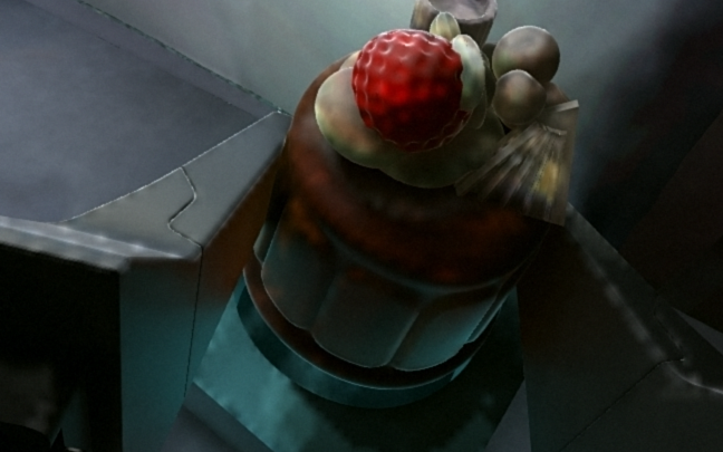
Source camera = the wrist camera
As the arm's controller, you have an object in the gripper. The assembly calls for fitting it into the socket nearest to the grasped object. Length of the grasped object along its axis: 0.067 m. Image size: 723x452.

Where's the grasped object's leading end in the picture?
(376, 262)

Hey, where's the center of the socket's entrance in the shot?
(366, 279)

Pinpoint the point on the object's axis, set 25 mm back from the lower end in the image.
(407, 202)

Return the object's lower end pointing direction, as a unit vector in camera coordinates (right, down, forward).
[-0.24, 0.55, 0.80]

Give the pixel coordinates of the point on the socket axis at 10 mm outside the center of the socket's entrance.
(374, 258)

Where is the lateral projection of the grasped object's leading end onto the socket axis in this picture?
(372, 262)

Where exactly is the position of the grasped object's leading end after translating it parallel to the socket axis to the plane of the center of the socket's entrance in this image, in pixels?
(370, 279)

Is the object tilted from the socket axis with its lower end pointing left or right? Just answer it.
Left

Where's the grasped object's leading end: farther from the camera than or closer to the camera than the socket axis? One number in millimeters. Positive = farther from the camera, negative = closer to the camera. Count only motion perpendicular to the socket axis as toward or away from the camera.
1

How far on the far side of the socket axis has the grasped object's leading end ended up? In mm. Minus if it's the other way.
1

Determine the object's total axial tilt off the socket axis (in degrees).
4
